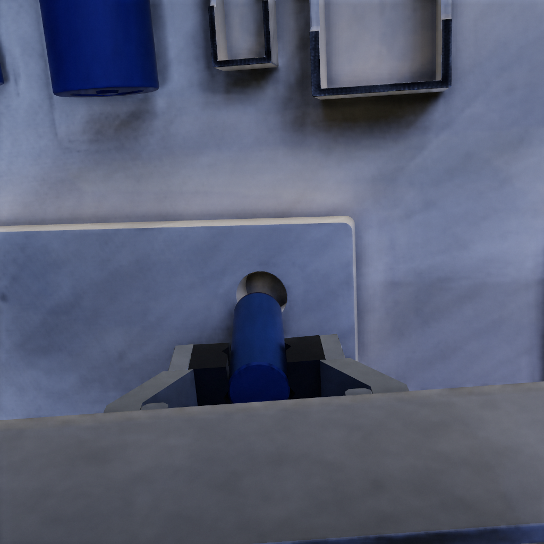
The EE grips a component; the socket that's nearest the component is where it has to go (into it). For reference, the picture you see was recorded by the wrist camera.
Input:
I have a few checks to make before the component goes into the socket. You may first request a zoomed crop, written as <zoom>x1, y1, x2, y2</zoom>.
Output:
<zoom>170, 200, 360, 390</zoom>
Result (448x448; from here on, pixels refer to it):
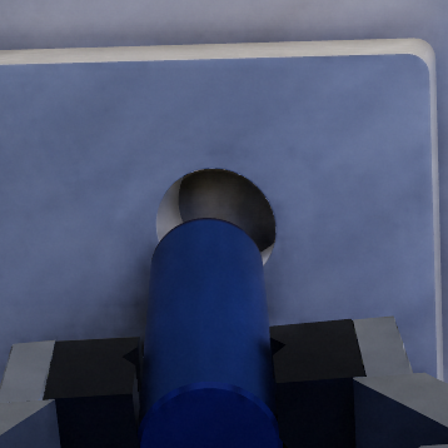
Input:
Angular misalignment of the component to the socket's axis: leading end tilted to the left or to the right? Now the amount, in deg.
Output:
left, 12.2°
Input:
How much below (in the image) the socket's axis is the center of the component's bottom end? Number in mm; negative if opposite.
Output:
+4.4
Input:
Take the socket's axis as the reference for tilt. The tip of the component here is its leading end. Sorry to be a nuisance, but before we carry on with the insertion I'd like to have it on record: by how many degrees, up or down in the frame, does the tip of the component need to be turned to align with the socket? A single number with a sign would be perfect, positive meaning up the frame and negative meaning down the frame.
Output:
-5.1°
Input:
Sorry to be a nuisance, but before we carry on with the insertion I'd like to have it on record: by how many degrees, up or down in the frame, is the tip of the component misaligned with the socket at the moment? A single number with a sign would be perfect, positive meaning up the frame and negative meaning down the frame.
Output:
+5.1°
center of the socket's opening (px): [215, 228]
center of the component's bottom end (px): [207, 268]
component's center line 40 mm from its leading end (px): [208, 408]
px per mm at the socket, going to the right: 6.9
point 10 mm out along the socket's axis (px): [200, 248]
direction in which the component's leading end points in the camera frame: [-0.03, -0.32, 0.95]
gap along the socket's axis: 5.5 mm
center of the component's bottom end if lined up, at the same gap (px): [207, 238]
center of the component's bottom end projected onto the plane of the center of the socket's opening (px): [215, 257]
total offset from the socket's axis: 4.4 mm
